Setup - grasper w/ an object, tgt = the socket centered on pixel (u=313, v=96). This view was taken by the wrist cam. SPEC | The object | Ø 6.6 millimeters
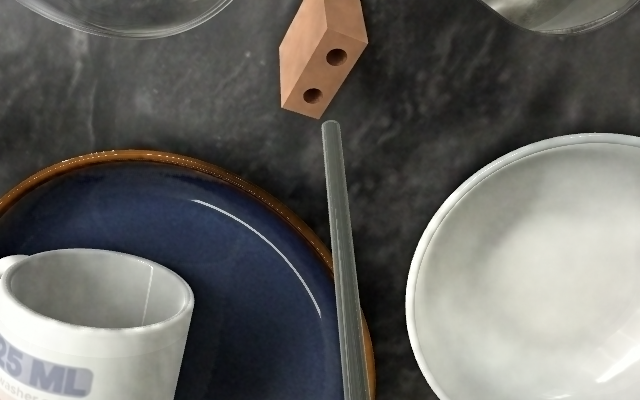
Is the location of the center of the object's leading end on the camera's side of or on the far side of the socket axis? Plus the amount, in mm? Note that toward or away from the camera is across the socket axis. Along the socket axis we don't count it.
8 mm to the far side

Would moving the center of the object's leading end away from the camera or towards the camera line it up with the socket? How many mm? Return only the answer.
8 mm towards

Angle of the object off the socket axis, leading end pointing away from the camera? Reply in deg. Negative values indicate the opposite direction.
0
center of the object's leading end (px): (330, 126)
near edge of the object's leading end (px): (330, 120)
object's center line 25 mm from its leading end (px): (335, 178)
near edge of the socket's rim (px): (312, 88)
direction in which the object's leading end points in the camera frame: [-0.06, -0.78, 0.63]
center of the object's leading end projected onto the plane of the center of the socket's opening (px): (328, 110)
